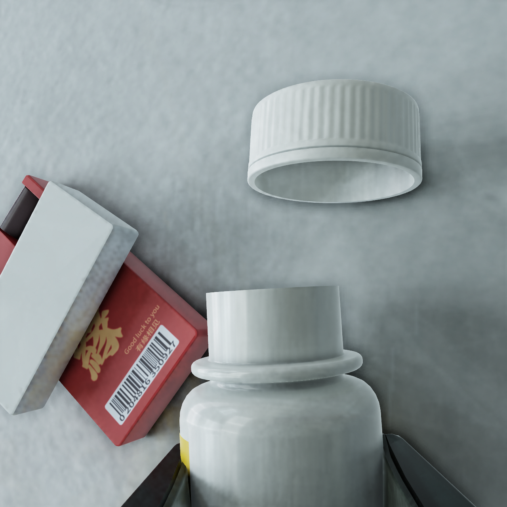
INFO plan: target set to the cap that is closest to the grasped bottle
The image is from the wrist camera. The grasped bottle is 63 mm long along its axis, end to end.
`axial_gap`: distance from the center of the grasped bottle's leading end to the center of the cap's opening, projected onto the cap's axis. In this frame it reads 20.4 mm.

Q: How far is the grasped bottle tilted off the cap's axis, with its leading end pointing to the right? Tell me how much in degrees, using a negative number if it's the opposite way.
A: -5
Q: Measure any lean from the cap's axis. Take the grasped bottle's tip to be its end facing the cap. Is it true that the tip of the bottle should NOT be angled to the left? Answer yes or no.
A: yes
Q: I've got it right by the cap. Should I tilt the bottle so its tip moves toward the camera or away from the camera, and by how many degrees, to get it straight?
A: Tip away from the camera, 2°
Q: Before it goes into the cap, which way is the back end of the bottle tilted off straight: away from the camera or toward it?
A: The back end is tilted 2° away from the camera.
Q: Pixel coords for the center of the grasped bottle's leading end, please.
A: [272, 289]
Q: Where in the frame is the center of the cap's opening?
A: [332, 184]
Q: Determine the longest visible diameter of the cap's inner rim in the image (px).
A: 160 px
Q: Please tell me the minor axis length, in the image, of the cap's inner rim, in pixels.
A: 41 px
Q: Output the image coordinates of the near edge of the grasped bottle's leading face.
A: [267, 288]
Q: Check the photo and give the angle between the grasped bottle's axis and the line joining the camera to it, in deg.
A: 89°
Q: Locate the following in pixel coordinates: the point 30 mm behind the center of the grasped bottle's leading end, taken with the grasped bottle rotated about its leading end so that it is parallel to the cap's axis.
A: [267, 455]
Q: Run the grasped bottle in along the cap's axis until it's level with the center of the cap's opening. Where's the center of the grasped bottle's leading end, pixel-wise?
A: [275, 184]
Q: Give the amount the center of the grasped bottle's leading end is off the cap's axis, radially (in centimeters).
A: 1.1 cm
